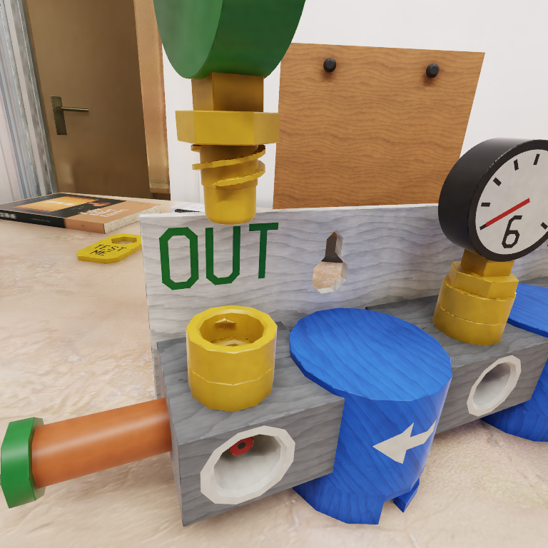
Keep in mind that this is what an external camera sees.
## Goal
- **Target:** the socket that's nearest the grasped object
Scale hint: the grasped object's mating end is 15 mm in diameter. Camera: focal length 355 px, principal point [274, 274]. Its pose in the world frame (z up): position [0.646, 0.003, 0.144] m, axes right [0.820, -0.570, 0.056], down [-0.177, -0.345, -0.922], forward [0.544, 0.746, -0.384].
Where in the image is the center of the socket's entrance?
[232, 326]
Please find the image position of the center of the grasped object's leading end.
[230, 219]
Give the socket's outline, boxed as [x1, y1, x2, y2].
[198, 310, 265, 344]
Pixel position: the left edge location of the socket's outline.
[198, 326]
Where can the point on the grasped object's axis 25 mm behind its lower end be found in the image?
[228, 127]
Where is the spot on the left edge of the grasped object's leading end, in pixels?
[206, 219]
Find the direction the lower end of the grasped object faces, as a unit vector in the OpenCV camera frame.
[-0.02, 0.91, 0.41]
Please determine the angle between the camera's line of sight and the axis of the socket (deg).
59
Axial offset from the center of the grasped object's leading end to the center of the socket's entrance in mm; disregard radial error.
35.4 mm
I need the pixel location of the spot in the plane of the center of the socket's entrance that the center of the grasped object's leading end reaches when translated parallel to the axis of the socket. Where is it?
[229, 322]
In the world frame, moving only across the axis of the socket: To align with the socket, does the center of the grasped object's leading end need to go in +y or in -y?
-y
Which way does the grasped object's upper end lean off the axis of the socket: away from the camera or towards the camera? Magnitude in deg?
1 deg towards
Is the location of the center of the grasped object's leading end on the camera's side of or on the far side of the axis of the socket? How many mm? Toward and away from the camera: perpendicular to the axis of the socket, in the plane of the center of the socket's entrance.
2.1 mm to the far side
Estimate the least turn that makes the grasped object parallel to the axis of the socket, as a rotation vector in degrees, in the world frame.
[0, 2, 0]
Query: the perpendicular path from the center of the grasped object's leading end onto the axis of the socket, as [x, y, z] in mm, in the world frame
[-0.3, -2.3, 0.0]
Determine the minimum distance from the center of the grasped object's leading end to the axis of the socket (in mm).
2.3
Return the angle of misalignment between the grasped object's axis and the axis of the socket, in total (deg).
2
